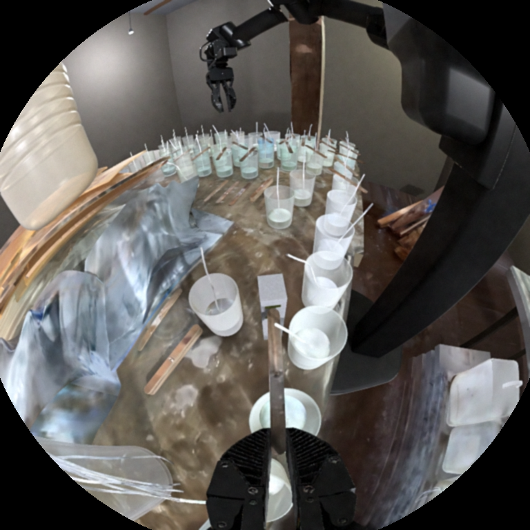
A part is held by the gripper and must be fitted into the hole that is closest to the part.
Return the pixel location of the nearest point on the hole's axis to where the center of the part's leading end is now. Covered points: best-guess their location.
(273, 307)

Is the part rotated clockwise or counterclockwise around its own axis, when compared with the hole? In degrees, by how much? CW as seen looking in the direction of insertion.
Hard to tell from this view: somewhere between 26° clockwise and 12° counterclockwise. A closer look or another angle would help.

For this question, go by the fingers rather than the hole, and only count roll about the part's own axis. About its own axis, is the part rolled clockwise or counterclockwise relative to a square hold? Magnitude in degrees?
Can't tell exactly from this view: somewhere between 26° clockwise and 13° counterclockwise. I'd look again from closer, or from another side.

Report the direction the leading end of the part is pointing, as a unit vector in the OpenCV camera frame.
[-0.02, -0.73, 0.68]

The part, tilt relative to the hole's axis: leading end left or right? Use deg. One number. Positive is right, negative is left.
5

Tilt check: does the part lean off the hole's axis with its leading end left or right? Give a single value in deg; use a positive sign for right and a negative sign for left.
5

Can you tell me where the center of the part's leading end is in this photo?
(273, 308)

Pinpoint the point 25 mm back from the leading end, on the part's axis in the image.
(274, 334)

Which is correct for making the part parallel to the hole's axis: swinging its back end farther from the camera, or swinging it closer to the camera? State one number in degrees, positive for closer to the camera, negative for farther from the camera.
-4

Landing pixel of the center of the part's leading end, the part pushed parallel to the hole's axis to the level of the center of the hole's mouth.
(273, 308)

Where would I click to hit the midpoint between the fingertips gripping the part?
(278, 440)

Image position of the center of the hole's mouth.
(272, 306)

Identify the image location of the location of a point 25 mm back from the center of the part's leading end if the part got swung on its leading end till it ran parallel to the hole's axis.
(276, 334)

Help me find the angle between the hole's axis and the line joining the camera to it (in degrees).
63

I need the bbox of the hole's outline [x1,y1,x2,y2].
[265, 304, 280, 308]

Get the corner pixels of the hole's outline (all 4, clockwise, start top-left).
(265, 306), (280, 304), (280, 307), (265, 308)

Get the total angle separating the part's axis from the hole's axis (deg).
6
